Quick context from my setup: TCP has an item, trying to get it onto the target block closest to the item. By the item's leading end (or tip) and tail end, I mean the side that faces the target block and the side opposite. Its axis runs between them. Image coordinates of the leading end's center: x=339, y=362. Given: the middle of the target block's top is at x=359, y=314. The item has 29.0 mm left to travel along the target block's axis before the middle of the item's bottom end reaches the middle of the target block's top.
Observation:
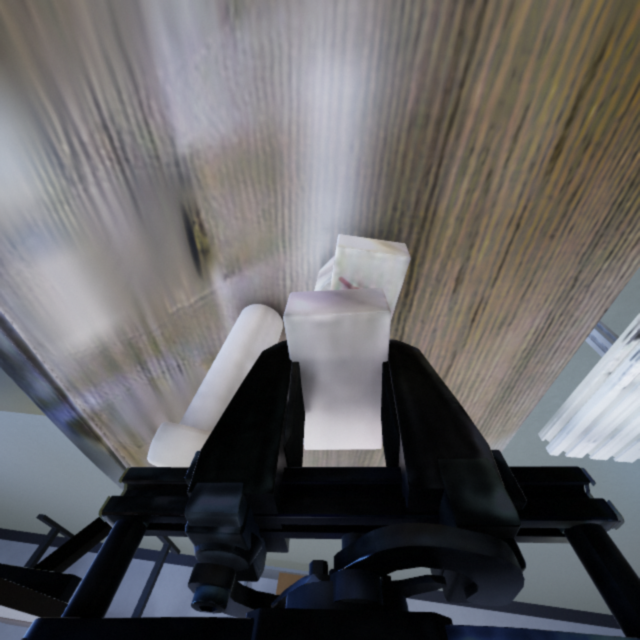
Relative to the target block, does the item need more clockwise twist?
Yes.

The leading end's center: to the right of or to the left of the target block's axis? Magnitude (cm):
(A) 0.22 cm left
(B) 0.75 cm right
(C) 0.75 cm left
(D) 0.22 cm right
C

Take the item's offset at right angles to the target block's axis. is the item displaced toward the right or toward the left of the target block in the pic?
toward the left

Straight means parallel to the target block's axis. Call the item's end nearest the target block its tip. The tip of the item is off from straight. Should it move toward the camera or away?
toward

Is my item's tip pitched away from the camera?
Yes.
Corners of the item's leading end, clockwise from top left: x=289, y=291, x=383, y=286, x=376, y=416, x=307, y=417
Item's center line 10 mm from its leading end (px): x=339, y=381
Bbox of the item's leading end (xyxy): [289, 286, 383, 417]
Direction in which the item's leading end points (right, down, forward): [0.04, -0.52, 0.85]
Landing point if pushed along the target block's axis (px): x=342, y=316
